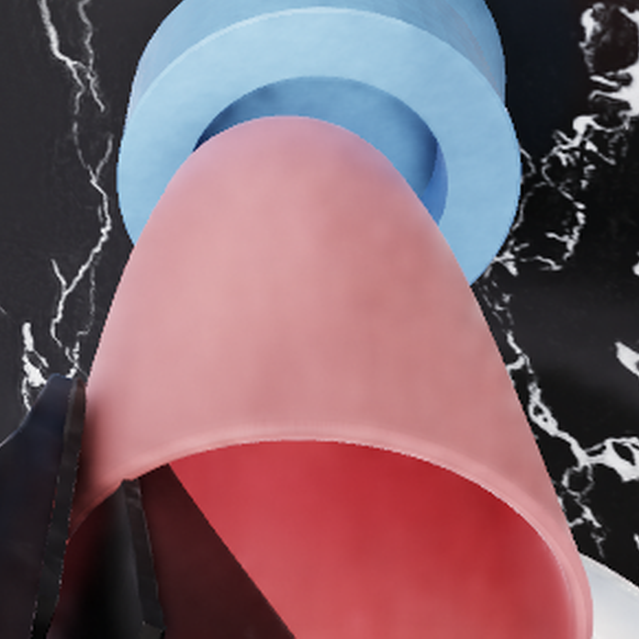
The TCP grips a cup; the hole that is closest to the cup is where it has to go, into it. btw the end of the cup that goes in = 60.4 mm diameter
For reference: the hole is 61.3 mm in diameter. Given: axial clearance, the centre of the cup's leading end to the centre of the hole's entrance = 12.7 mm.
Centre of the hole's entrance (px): x=314, y=190

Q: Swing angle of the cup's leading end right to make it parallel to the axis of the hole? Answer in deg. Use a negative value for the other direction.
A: 0

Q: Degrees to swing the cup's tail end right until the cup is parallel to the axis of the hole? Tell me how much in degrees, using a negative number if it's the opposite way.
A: 0
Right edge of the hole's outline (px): x=448, y=183

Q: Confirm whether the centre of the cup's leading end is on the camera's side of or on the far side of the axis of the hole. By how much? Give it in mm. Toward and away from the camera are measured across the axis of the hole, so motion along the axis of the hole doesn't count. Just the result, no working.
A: Camera's side, 3.6 mm
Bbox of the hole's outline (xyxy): [185, 75, 447, 294]
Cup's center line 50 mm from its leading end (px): x=292, y=360

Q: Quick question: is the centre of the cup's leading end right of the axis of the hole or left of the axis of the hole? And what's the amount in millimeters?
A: Left, 7.1 mm

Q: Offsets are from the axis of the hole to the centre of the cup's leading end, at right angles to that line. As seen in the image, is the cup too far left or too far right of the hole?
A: Too far left
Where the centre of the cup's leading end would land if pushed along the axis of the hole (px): x=283, y=179
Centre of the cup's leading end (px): x=285, y=210
